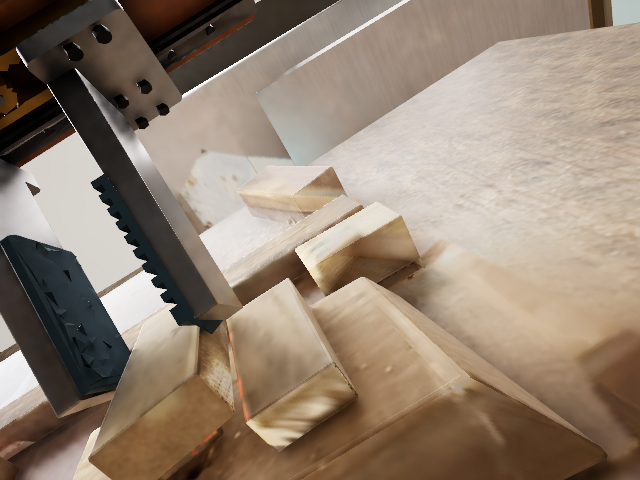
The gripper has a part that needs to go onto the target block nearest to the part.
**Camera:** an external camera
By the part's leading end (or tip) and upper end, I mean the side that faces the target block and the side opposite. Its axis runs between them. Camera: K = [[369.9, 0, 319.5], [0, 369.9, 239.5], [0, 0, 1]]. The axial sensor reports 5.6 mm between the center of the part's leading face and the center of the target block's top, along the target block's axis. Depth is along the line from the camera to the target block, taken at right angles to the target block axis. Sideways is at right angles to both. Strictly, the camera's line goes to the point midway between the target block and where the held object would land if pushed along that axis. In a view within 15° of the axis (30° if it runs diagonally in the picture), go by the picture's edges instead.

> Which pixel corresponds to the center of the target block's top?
(270, 336)

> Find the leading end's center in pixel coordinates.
(193, 378)

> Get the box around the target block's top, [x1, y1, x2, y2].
[224, 275, 335, 426]

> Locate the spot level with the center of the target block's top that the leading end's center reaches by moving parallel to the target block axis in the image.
(207, 391)

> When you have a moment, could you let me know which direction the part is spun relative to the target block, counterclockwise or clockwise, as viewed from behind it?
Counterclockwise

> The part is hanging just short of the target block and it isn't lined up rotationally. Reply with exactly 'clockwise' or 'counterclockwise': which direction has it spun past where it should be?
counterclockwise

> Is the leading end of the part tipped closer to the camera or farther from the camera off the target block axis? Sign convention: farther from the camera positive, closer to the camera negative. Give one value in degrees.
-9

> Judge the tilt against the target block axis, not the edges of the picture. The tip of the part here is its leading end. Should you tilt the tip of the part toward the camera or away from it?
away

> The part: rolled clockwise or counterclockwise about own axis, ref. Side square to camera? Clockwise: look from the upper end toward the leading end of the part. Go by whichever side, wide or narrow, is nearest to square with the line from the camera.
clockwise
